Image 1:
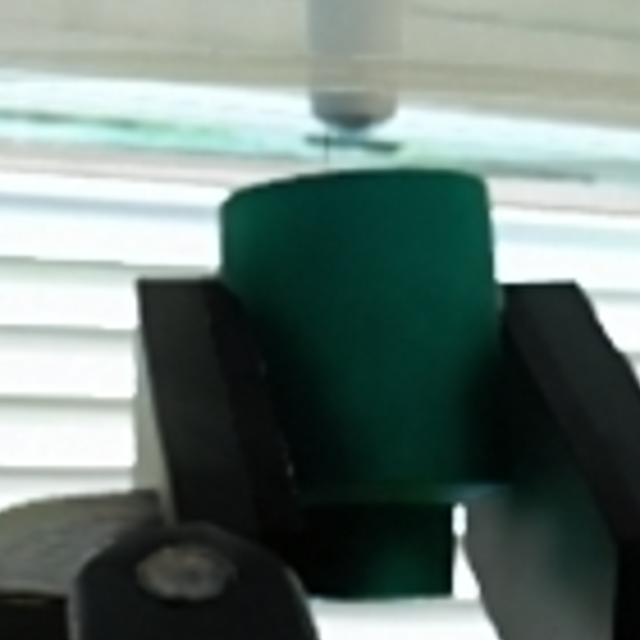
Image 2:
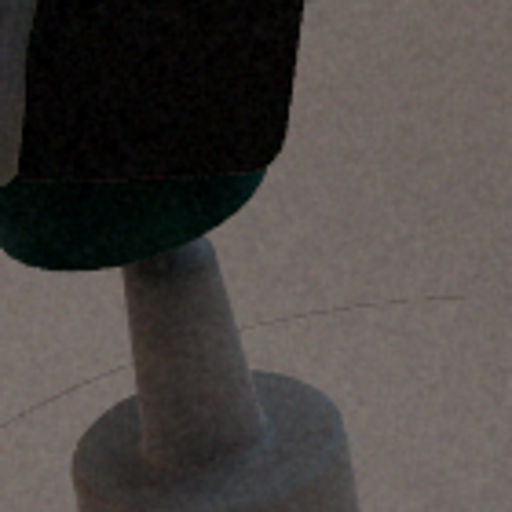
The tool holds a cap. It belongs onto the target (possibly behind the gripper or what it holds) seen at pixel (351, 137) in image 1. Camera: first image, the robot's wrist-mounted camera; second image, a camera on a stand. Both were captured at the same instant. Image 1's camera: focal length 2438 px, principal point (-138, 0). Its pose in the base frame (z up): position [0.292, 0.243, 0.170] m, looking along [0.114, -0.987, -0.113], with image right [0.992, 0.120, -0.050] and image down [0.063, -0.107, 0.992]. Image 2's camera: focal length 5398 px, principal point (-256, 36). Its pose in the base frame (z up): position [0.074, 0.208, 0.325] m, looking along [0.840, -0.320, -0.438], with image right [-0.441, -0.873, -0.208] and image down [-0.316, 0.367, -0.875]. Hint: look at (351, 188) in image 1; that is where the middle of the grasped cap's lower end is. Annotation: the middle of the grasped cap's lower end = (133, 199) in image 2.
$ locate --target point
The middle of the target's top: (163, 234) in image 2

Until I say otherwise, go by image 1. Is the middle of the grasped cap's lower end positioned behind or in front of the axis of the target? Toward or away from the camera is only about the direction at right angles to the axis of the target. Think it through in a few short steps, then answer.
Image 1: leading end at (351, 188), target at (351, 137)
Image 2: leading end at (133, 199), target at (163, 234)
Let g be the gap along the axis, d the offset away from image 1's camera, and s the offset to the right in image 1
s ≈ 0.0 mm
In image 1 it looks 3.5 mm out along the axis: 1.0 g + 0.07 d = 3.5
In image 2 it looks -1.4 mm across the axis (right is positive): 0.73 d - 0.69 s = -1.4
Solving: g = 3.6 mm, d = -1.9 mm
So: in front
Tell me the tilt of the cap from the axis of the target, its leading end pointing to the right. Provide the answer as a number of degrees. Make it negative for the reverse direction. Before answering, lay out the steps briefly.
Leading end at (351, 188)
20 mm back along its center line: (368, 487)
If it were straight, that would be at (342, 486)
The difference has a component of 24.9 px to the right
At about 15.38 px/mm, that's 24.9 / 15.38 = 1.6 mm
Its tail end leans asin(1.6 / 20) = 5° that way, so its leading end points to the left
So: -5
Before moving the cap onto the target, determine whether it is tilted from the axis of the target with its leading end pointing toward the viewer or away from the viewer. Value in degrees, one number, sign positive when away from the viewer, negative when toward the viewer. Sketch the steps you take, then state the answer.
If it were straight, the cap would be seen about 87° from end-on
It's seen about 79° from end-on
Its tail end leans 87 - 79 = 8° toward the viewer, so its leading end points away from the viewer
So: 8
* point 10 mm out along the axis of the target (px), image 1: (348, 282)
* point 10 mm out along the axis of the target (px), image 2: (135, 97)
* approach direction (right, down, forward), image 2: [0.21, 0.87, 0.44]
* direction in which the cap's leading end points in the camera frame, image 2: [0.36, 0.81, 0.46]
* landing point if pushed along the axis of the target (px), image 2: (143, 248)
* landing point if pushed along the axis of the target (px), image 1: (352, 135)
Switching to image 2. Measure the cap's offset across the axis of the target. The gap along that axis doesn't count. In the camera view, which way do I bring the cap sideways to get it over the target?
To the right
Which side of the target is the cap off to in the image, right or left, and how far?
Left, 1.4 mm
